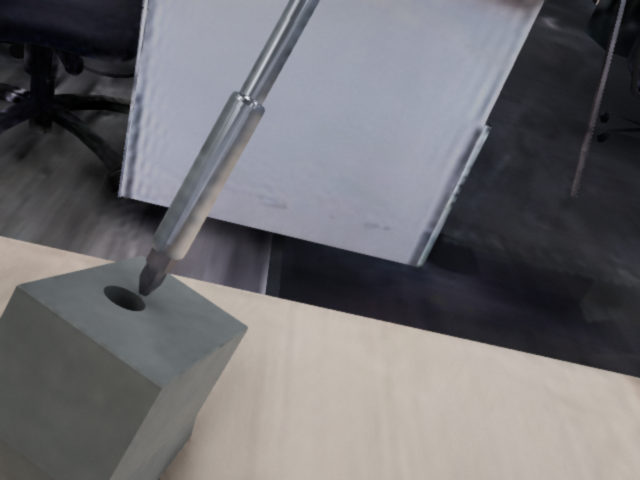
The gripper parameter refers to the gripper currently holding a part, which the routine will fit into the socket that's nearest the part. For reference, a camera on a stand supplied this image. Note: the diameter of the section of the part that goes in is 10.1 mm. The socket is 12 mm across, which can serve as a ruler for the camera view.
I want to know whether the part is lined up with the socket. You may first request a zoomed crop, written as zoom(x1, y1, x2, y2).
zoom(110, 200, 240, 330)
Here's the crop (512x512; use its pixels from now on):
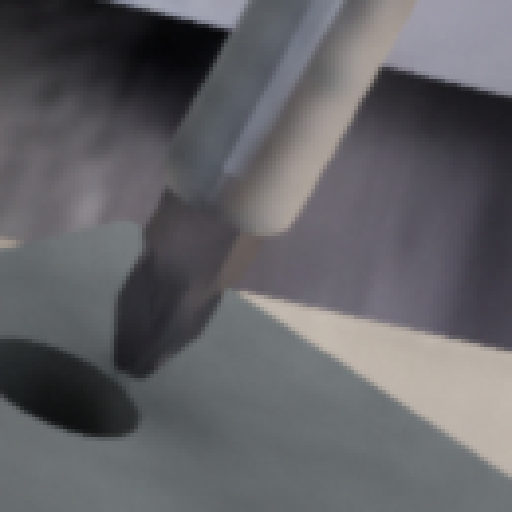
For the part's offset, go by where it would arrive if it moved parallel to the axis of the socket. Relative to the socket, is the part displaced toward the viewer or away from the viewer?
Away from the viewer
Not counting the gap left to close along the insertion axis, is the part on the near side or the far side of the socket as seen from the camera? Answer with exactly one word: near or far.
far
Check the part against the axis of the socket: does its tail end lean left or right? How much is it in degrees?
0°
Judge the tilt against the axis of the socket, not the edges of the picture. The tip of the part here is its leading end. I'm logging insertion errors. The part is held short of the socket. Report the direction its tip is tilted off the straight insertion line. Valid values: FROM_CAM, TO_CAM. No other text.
TO_CAM
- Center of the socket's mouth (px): (58, 387)
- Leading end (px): (129, 370)
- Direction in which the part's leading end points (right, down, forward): [-0.50, 0.86, 0.10]
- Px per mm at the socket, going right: 15.0
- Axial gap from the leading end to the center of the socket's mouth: 1 mm
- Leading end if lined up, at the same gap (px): (67, 371)
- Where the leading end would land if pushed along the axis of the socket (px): (121, 385)
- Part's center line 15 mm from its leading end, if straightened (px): (226, 192)
